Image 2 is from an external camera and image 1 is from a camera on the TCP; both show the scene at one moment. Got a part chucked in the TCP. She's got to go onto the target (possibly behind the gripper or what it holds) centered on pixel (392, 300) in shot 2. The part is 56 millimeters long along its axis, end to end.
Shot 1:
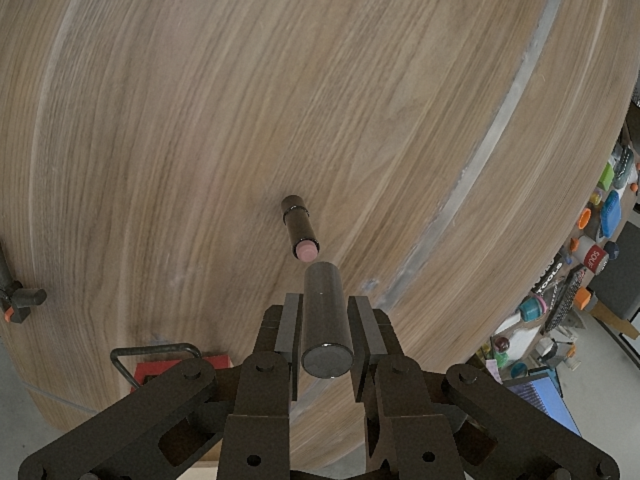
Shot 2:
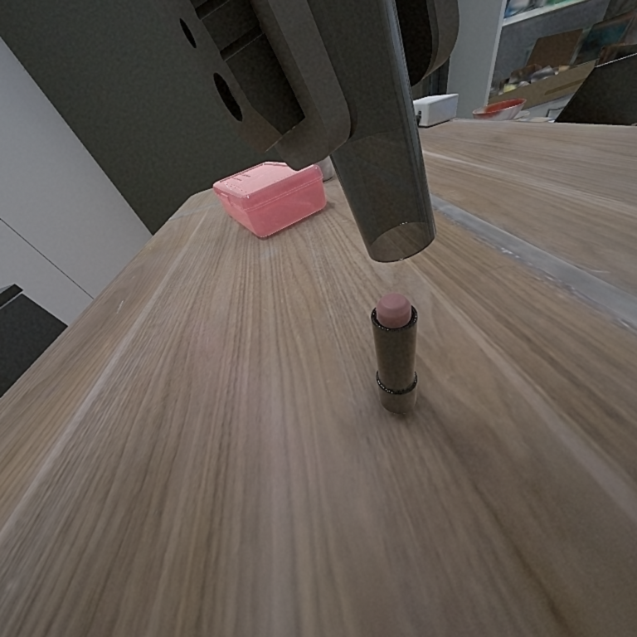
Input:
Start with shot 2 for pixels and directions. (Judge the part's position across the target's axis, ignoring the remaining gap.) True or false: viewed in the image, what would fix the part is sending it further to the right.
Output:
False

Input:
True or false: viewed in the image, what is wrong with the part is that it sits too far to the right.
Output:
True

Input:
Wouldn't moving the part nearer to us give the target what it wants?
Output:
Yes

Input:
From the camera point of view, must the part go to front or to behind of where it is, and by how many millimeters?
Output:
To front, 2 mm

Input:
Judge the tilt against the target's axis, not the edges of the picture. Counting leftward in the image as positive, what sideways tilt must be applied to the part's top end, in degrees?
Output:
-13°

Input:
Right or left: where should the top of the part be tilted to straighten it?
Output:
right
